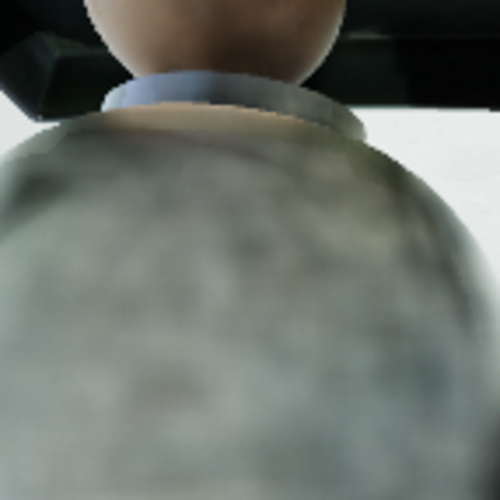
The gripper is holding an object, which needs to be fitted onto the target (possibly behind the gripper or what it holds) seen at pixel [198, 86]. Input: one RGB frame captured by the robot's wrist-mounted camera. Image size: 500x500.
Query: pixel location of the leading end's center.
(234, 124)
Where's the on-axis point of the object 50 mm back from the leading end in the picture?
(198, 421)
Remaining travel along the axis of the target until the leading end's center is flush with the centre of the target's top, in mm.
2.9 mm
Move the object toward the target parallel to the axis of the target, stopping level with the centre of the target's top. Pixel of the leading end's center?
(236, 109)
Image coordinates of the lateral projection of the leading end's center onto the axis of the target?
(196, 102)
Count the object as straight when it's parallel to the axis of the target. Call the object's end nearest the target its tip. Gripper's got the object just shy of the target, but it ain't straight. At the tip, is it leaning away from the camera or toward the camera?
Toward
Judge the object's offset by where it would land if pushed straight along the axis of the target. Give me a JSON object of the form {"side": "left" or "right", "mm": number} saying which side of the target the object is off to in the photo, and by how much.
{"side": "right", "mm": 6.9}
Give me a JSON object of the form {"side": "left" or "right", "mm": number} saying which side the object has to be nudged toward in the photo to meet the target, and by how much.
{"side": "left", "mm": 6.9}
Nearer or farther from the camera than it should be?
farther
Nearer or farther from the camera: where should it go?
nearer
